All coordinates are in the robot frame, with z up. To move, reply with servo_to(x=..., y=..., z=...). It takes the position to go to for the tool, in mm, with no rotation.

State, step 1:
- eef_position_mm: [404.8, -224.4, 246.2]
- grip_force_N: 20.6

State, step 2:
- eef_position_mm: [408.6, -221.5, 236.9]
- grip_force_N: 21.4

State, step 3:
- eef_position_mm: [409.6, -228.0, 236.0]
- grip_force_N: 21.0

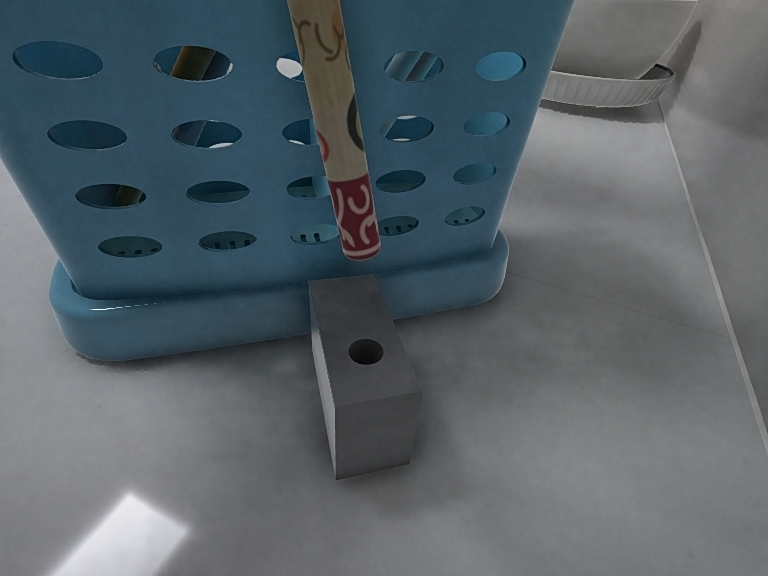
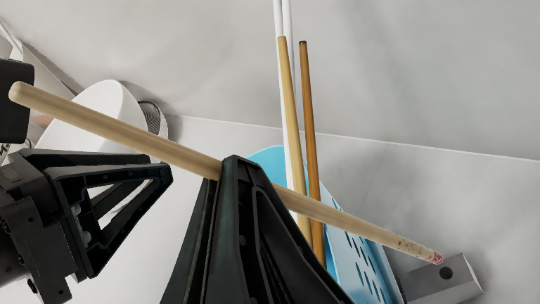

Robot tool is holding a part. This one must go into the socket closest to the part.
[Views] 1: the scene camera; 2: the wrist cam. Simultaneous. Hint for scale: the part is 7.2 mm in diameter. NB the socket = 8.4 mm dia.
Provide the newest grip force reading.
21.0 N

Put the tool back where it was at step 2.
servo_to(x=408.6, y=-221.5, z=236.9)
